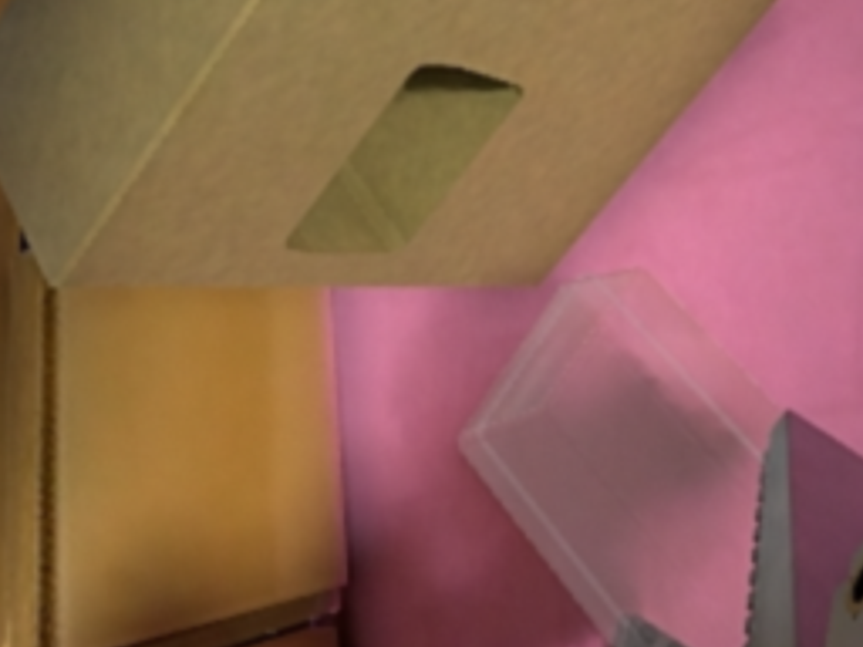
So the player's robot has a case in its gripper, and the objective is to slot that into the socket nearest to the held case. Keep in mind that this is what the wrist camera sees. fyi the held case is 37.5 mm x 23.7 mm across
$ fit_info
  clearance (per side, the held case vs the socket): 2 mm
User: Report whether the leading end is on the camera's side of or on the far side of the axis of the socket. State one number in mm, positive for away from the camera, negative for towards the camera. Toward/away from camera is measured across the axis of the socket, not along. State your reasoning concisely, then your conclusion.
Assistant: Leading end at (546, 346), socket at (408, 165)
Gap along the axis ≈ 33.8 mm
Pushed straight in, it lands at (442, 204)
Its miss has a component of 51.5 px away from the camera
Scale that way ≈ 3.06 px/mm
Offset = 51.5 / 3.06 = 16.8 mm
So: +16.8
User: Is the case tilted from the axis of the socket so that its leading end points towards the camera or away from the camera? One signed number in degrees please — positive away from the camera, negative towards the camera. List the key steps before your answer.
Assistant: Leading end at (546, 346)
30 mm back along its center line: (666, 485)
If it were straight, that would be at (654, 493)
The difference has a component of 1.1 px away from the camera
At about 1.6 px/mm, that's 1.1 / 1.6 = 0.7 mm
Its tail end leans asin(0.7 / 30) = 1° that way, so its leading end points towards the camera
So: -1
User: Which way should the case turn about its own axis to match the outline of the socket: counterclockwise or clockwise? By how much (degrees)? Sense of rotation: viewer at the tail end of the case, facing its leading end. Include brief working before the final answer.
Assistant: Across its leading end, its midline runs from (493, 424) to (603, 264)
Matched to the socket, that would run from (485, 426) to (610, 263)
So it's rolled about 6° counterclockwise
So: Clockwise, 6°
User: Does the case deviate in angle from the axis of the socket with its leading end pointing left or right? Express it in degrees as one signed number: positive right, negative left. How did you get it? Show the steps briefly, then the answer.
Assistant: Leading end at (546, 346)
30 mm back along its center line: (666, 485)
If it were straight, that would be at (654, 493)
The difference has a component of 14.5 px right
At about 6.68 px/mm, that's 14.5 / 6.68 = 2.2 mm
Its tail end leans asin(2.2 / 30) = 4° that way, so its leading end points left
So: -4
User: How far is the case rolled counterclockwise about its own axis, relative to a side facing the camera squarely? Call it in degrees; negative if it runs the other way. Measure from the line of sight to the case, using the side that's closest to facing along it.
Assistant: +34
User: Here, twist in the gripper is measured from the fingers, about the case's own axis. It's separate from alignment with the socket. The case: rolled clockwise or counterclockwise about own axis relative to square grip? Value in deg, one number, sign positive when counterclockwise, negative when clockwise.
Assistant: +1
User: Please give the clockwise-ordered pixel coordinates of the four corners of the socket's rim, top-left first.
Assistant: (421, 58), (531, 85), (398, 256), (276, 252)
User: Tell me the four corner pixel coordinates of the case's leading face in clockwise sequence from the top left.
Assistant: (560, 271), (642, 256), (535, 410), (447, 439)
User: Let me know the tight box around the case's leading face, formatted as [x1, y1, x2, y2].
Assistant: [447, 256, 642, 439]
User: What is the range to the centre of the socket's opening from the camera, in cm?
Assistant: 19.7 cm
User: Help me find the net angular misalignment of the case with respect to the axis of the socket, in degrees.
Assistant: 4°
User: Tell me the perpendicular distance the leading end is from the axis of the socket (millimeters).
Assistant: 16.9 mm
